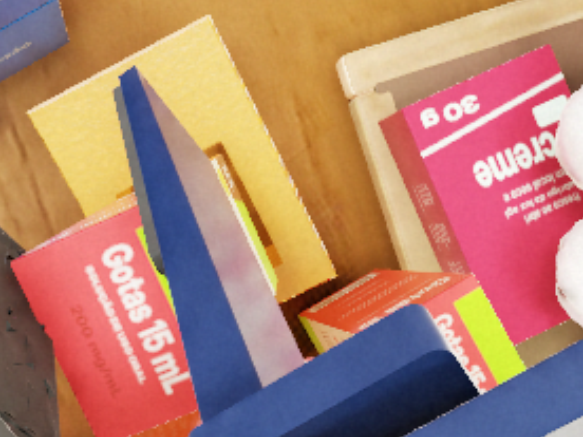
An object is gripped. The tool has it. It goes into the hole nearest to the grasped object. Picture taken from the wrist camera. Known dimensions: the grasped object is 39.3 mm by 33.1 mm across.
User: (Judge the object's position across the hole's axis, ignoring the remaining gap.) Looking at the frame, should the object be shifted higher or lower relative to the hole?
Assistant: Higher

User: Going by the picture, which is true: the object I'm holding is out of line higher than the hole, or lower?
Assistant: lower

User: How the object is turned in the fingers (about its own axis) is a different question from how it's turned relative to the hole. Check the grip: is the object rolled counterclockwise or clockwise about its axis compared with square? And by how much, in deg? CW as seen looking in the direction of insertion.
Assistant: 9° clockwise

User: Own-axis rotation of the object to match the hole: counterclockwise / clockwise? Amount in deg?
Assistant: 3° counterclockwise

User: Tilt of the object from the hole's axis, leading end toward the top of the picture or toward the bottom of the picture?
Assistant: Down

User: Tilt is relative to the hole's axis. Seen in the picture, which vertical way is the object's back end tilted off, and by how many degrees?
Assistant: Up, 5°

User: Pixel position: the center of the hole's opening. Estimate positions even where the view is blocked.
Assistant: [200, 229]

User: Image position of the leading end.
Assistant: [196, 240]

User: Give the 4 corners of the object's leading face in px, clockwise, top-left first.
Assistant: [115, 200], [221, 152], [278, 280], [173, 323]

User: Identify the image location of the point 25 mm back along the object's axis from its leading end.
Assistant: [183, 257]

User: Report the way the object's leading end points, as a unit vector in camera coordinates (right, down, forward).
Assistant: [0.11, -0.20, 0.97]

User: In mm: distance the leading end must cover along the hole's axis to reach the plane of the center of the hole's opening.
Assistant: Can't tell exactly from nearly end-on: roughly 0 to 21 mm. A side view would settle it.

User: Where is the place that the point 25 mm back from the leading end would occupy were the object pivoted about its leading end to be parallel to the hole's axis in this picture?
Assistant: [194, 266]

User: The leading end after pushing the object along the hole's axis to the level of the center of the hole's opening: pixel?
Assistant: [197, 234]
